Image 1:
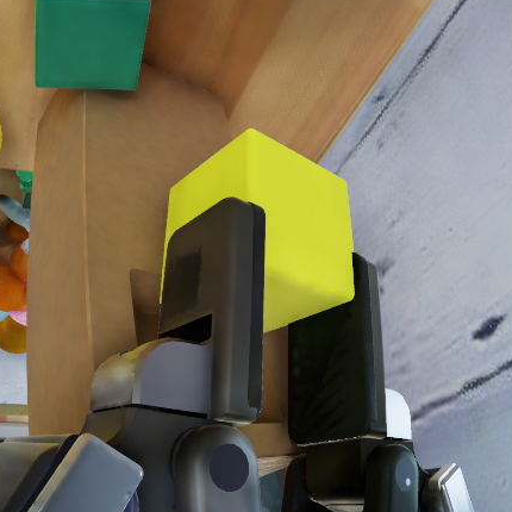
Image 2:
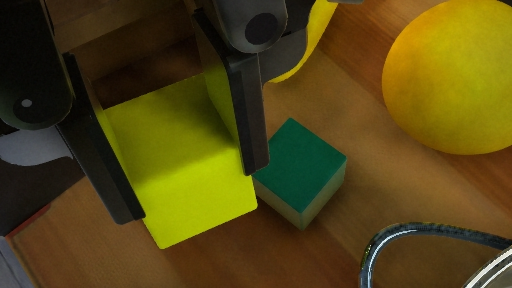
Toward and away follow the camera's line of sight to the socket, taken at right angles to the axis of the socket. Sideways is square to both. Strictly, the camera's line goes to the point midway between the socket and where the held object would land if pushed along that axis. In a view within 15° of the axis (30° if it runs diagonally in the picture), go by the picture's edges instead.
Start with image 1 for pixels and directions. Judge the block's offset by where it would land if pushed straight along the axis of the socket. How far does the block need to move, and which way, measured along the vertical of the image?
14 mm toward the bottom

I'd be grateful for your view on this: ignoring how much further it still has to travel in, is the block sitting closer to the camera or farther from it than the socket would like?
farther

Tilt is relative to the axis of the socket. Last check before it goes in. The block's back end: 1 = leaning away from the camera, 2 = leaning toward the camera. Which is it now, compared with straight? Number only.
2

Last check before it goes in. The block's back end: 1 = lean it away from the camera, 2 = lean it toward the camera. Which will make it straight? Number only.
1

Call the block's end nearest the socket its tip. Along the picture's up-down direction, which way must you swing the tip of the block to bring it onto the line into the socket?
Downward

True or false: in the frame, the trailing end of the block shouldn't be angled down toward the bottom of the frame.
True

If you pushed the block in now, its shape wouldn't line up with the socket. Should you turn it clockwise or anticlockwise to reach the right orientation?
Turn it anticlockwise.
